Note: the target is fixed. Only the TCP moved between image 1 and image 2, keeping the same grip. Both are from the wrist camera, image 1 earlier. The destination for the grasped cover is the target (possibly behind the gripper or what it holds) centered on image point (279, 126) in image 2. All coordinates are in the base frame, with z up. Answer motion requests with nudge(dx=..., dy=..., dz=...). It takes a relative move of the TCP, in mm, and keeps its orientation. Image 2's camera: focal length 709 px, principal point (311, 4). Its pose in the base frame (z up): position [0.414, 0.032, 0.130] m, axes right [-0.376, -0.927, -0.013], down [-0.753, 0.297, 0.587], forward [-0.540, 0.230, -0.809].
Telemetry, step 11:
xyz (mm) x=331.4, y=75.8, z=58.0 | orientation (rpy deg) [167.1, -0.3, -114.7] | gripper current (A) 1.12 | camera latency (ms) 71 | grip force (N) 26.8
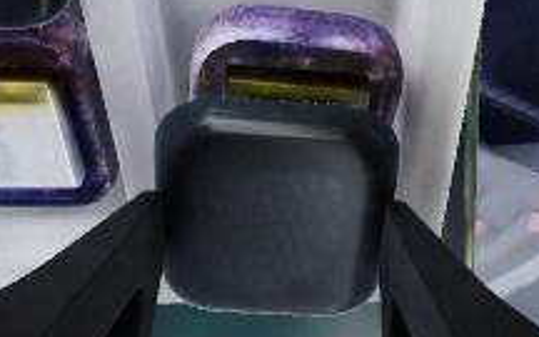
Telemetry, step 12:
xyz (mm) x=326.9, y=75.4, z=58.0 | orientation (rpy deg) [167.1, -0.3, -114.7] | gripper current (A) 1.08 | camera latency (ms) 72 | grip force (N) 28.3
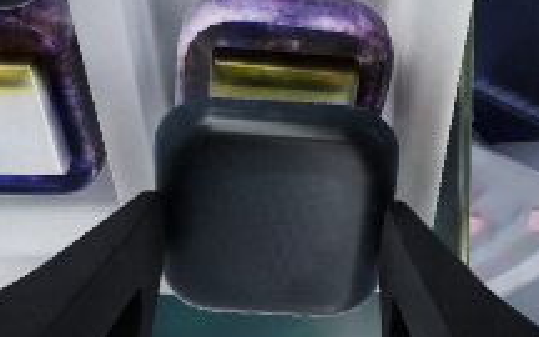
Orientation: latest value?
[167.1, -0.3, -114.7]
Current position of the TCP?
x=326.9, y=75.4, z=58.0
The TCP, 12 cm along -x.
nudge(dx=-120.0, dy=0.0, dz=0.0)
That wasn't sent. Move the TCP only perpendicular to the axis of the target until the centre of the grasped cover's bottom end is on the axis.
nudge(dx=0.1, dy=0.1, dz=0.0)
